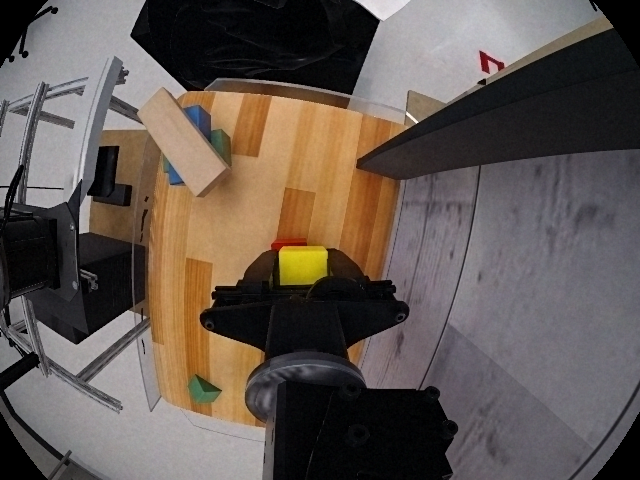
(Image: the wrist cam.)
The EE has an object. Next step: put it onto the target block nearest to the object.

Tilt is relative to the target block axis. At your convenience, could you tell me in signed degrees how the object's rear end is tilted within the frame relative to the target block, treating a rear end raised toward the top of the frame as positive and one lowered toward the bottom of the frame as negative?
+4°
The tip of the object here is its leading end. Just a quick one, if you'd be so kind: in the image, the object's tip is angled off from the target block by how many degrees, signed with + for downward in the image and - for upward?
+4°
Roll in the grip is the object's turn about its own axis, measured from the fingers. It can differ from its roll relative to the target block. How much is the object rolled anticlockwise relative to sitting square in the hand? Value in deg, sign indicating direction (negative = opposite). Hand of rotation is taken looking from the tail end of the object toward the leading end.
-2
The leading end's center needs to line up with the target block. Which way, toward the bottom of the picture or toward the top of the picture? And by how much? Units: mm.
Down, 1 mm
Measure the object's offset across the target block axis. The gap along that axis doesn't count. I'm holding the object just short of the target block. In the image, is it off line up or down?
up
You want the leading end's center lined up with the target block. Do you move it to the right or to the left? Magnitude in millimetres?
Left, 11 mm
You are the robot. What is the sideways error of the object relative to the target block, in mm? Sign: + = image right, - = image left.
+11 mm
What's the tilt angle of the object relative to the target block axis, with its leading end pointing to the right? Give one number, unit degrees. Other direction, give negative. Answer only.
-1
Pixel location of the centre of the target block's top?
(289, 260)
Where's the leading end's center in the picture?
(302, 266)
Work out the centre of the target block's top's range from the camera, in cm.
20.8 cm
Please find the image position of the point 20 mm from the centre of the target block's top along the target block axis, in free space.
(288, 266)
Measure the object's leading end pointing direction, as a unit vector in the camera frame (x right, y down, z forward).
[-0.08, -0.07, 0.99]
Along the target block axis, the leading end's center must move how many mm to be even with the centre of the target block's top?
Hard to tell from nearly end-on: about 23 to 45 mm. A look from the side would help.
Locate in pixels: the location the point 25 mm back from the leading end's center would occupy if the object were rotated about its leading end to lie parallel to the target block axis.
(303, 275)
